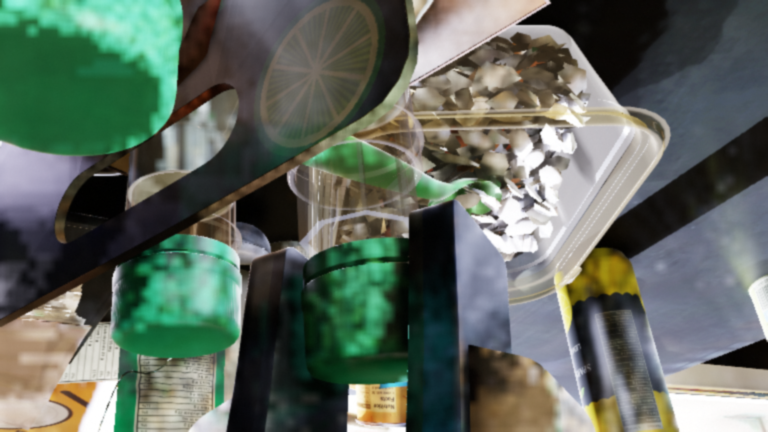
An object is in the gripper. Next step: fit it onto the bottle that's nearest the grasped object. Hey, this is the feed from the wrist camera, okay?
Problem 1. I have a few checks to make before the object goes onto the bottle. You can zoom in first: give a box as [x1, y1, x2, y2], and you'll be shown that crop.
[200, 160, 460, 420]
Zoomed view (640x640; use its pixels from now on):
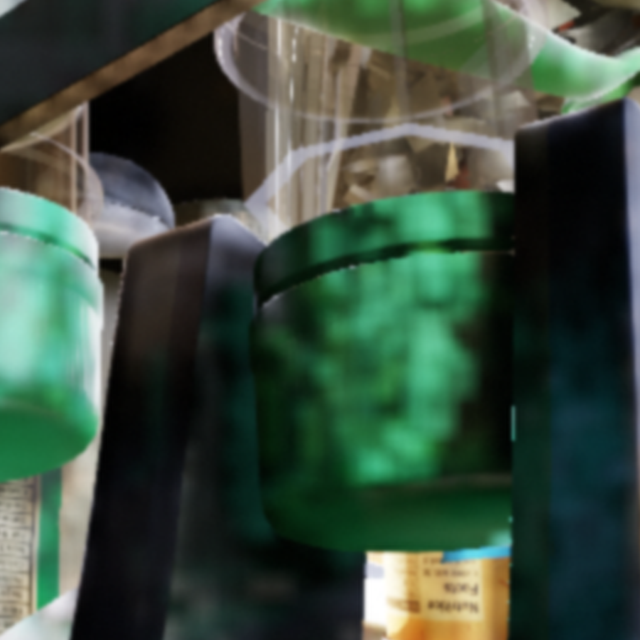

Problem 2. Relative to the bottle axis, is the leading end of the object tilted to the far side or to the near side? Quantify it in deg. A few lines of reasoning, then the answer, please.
If it were straight, the object would be seen about 65° from end-on
It's seen about 70° from end-on
Its tail end leans 70 - 65 = 5° to the far side, so its leading end points to the near side
Answer: Near side, 5°

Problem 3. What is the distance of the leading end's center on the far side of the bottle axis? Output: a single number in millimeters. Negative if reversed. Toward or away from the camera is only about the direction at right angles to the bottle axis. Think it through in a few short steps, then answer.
Leading end at [437, 259], bottle at [395, 199]
Gap along the axis ≈ 4.0 mm
Pushed straight on, it lands at [432, 207]
Its miss has a component of 11.3 px to the far side
Scale that way ≈ 6.53 px/mm
Offset = 11.3 / 6.53 = 1.7 mm
Answer: 1.7

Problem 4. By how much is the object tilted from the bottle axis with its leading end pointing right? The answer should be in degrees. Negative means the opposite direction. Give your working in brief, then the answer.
Leading end at [437, 259]
10 mm back along its center line: [449, 402]
If it were straight, that would be at [451, 397]
The difference has a component of 2.5 px left
At about 15.21 px/mm, that's 2.5 / 15.21 = 0.2 mm
Its tail end leans asin(0.2 / 10) = 1° that way, so its leading end points right
Answer: 1
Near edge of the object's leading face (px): [432, 190]
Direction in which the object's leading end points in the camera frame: [-0.08, -0.91, 0.40]
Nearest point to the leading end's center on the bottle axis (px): [400, 252]
